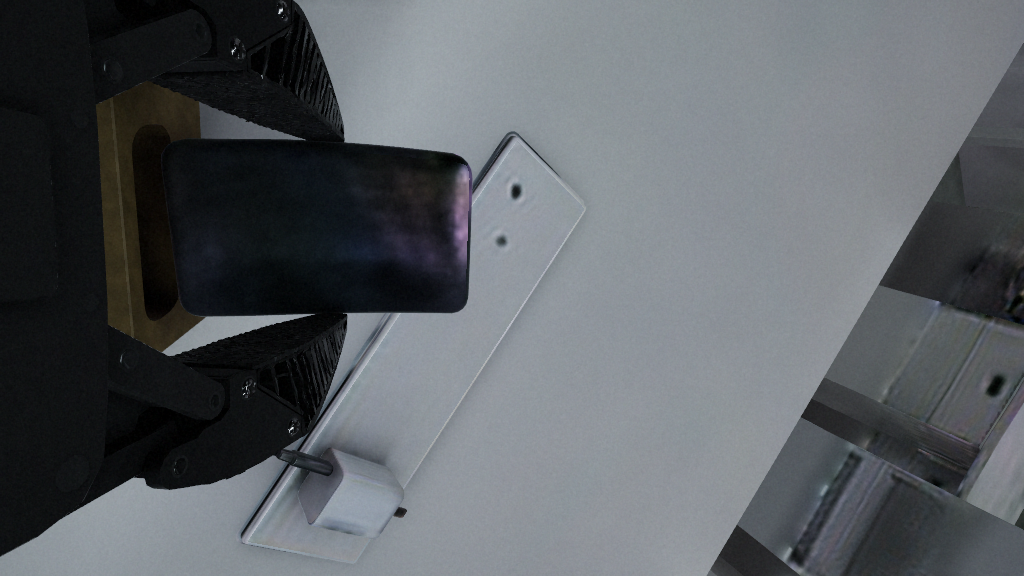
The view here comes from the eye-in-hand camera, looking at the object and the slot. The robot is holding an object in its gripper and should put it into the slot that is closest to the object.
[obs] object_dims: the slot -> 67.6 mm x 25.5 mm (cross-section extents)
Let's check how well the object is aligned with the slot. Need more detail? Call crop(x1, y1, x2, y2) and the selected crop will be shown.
crop(60, 0, 600, 540)
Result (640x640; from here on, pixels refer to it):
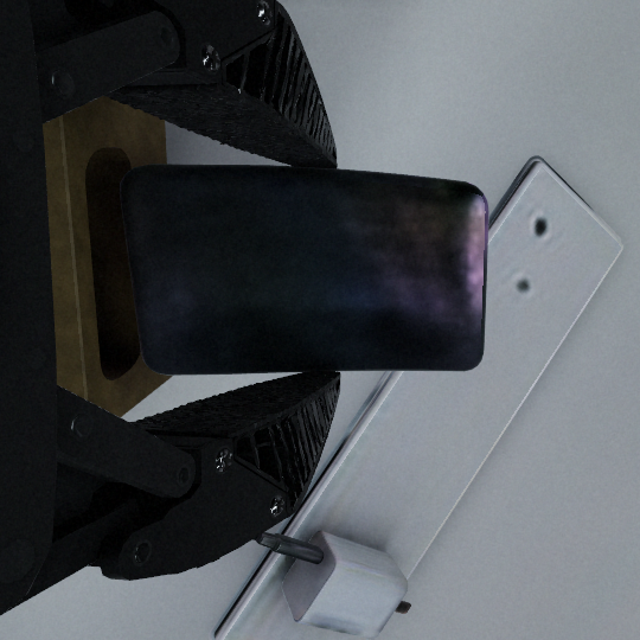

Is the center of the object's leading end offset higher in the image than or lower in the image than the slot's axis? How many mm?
Lower, 0.3 mm

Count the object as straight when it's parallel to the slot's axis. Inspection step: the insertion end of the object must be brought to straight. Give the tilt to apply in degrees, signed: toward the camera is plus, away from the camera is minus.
-3.2°

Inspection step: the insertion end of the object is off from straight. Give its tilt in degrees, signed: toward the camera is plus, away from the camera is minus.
3.2°

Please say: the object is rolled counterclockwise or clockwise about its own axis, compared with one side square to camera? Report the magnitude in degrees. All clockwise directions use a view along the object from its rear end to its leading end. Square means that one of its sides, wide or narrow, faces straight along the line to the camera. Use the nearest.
Counterclockwise, 10.0°

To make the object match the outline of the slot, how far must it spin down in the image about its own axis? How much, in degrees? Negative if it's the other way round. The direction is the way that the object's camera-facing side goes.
1.1

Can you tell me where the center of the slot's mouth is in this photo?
(116, 266)

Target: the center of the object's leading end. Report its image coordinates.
(133, 268)

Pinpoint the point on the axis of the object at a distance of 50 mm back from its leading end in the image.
(311, 272)

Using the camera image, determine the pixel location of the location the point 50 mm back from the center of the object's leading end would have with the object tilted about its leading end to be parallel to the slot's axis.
(309, 283)

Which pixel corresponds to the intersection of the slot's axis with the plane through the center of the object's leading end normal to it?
(133, 267)

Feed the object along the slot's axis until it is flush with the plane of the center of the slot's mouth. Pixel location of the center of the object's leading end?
(116, 267)
